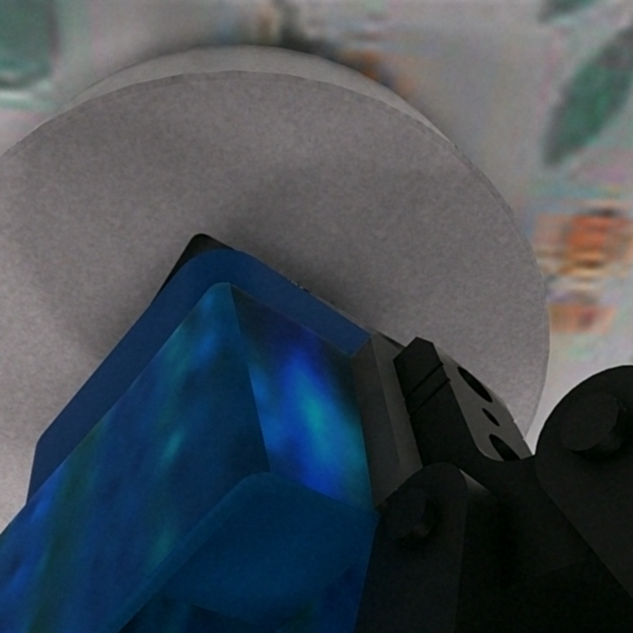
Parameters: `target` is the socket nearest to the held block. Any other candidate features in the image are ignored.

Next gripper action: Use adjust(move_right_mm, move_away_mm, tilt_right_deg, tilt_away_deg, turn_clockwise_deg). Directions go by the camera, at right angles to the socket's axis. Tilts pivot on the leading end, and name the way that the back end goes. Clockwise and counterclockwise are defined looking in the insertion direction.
adjust(1.1, 13.3, -8, -5, -7)
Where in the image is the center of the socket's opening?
(247, 395)
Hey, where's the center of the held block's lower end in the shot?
(242, 421)
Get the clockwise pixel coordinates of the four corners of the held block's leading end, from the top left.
(212, 228), (446, 383), (262, 555), (16, 463)
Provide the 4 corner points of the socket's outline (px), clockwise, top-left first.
(198, 227), (428, 359), (285, 525), (68, 431)
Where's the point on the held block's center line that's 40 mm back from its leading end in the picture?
(277, 611)
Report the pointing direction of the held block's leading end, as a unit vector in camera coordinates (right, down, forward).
[-0.22, -0.55, 0.81]
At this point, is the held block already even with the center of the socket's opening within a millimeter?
No
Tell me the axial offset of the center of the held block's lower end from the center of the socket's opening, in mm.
27.5 mm
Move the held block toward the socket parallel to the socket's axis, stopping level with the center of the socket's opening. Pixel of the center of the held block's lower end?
(243, 347)
